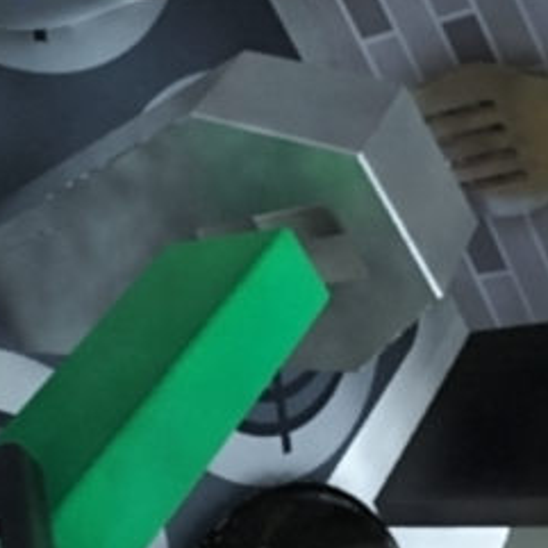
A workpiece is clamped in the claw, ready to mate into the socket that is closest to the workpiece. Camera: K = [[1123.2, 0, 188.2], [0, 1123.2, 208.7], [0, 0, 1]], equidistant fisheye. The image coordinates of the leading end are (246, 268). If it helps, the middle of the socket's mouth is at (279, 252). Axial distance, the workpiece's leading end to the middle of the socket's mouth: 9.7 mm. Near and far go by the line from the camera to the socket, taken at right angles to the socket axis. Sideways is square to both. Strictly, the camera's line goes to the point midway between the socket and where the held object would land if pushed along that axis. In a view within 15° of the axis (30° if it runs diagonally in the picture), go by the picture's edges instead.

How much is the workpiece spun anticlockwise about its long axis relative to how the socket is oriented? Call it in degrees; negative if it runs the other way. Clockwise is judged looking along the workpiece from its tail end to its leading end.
0
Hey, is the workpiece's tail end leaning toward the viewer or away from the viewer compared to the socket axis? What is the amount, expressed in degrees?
3 deg away
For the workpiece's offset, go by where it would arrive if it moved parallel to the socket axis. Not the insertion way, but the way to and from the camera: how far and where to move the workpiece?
3.6 mm farther from the camera
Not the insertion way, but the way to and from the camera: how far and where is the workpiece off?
3.6 mm too close to the camera
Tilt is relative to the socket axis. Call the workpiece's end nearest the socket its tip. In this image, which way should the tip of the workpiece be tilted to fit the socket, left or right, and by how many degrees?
Left, 3 degrees
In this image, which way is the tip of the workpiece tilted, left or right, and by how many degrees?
Right, 3 degrees
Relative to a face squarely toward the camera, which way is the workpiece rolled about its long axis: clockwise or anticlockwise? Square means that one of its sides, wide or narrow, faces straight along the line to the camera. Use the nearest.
clockwise
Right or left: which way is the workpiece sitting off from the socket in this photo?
left
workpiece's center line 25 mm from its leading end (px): (162, 373)
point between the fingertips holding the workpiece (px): (9, 545)
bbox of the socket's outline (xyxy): [192, 200, 371, 297]
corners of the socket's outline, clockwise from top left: (192, 229), (326, 200), (371, 276), (238, 297)
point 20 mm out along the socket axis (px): (225, 331)
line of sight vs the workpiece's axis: 53 deg
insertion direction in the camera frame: [0.47, -0.60, 0.64]
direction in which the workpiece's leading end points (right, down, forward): [0.53, -0.60, 0.60]
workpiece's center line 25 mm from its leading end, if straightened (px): (172, 375)
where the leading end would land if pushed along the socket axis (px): (272, 231)
